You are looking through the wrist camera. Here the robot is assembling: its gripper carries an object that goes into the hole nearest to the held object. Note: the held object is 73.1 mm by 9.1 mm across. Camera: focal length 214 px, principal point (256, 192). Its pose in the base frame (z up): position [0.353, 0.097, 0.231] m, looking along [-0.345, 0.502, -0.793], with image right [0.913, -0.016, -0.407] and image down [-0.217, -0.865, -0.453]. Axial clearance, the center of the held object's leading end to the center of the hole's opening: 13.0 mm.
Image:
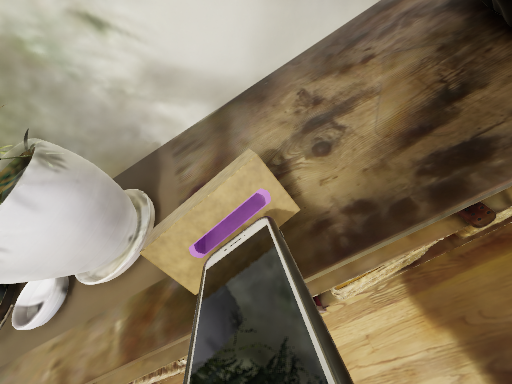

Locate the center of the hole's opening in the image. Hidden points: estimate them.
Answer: (230, 224)

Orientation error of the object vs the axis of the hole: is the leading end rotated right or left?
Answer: Right

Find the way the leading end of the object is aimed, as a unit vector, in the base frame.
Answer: [-0.37, 0.74, -0.56]

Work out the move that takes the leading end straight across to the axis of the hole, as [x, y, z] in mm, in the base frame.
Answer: [-2.1, 4.4, 8.0]

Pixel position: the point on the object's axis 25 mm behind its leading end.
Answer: (239, 255)

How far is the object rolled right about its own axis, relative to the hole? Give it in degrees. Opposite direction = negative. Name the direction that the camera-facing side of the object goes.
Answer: 1

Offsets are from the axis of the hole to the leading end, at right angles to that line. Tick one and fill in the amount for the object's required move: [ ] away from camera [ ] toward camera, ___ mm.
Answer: Toward camera, 8.5 mm

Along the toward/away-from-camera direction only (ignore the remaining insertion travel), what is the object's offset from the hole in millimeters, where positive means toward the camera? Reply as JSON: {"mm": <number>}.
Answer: {"mm": -8.5}

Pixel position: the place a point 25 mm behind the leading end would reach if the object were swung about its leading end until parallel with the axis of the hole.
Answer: (242, 255)

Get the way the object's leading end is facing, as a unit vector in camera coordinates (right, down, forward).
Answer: [-0.12, -0.30, 0.94]

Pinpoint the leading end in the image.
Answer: (238, 238)

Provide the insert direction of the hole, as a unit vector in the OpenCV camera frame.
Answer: [-0.20, -0.31, 0.93]

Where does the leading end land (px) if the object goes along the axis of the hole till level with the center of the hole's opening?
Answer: (236, 231)

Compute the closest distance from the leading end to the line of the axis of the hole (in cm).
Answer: 0.94
